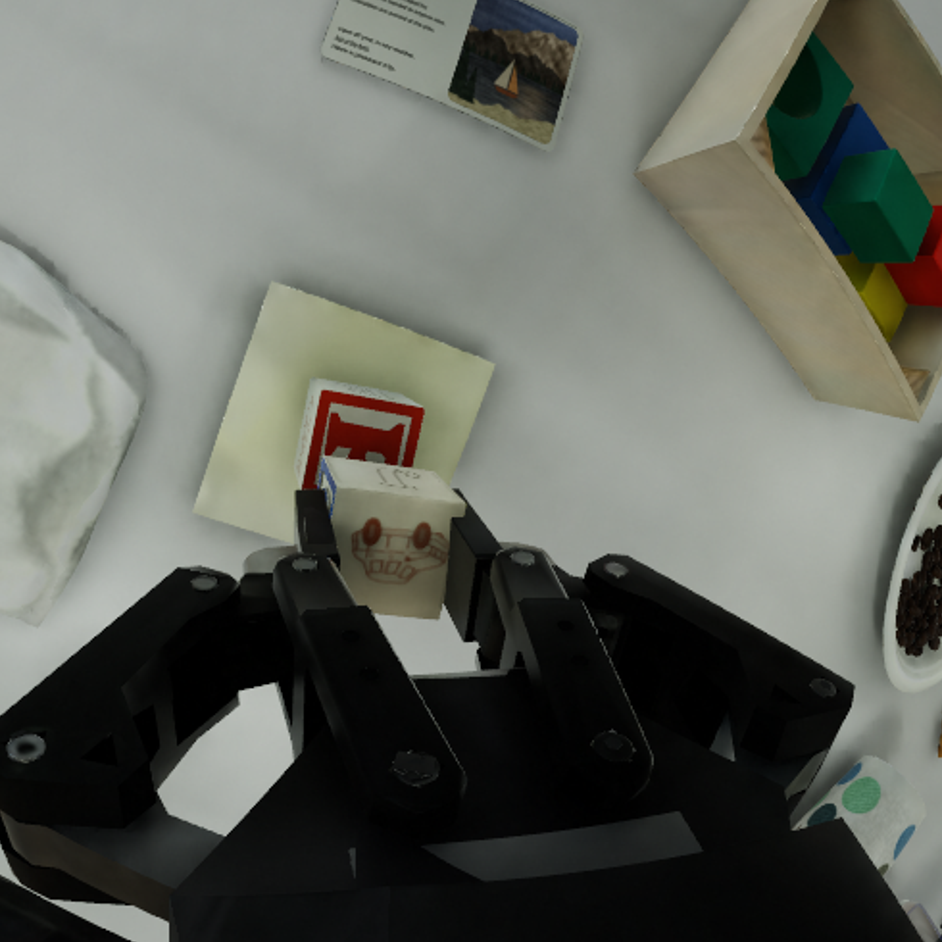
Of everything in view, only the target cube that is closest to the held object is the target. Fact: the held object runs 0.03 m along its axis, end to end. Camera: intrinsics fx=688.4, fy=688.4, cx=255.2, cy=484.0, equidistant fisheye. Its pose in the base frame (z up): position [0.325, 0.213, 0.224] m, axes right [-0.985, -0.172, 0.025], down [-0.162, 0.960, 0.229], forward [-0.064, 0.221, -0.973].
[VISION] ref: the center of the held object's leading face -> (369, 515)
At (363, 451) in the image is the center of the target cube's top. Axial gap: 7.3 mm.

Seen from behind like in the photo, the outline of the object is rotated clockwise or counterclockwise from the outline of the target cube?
counterclockwise
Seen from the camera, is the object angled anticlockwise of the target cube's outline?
Yes
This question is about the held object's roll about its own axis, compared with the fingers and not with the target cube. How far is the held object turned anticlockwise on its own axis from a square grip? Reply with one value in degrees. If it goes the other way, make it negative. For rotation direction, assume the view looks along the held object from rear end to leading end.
-8
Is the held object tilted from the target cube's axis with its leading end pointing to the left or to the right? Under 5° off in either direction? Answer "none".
none
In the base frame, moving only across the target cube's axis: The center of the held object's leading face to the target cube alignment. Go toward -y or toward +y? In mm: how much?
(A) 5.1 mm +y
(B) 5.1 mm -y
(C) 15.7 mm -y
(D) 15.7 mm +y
C
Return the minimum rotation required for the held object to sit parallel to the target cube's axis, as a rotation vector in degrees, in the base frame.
[1, -1, 0]
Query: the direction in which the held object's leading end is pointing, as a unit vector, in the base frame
[-0.01, -0.02, -1.00]
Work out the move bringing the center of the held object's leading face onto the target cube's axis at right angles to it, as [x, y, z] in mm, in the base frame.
[3.5, -15.7, 0.0]
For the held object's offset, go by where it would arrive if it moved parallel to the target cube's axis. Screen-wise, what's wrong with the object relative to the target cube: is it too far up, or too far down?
It's too far down on the screen.
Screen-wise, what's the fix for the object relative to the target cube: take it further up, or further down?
Take it further up on the screen.
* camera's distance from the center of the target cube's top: 18.7 cm
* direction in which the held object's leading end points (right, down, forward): [-0.01, -0.25, 0.97]
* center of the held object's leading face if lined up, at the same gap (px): (368, 456)
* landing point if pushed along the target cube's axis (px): (364, 508)
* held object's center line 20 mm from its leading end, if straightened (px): (384, 538)
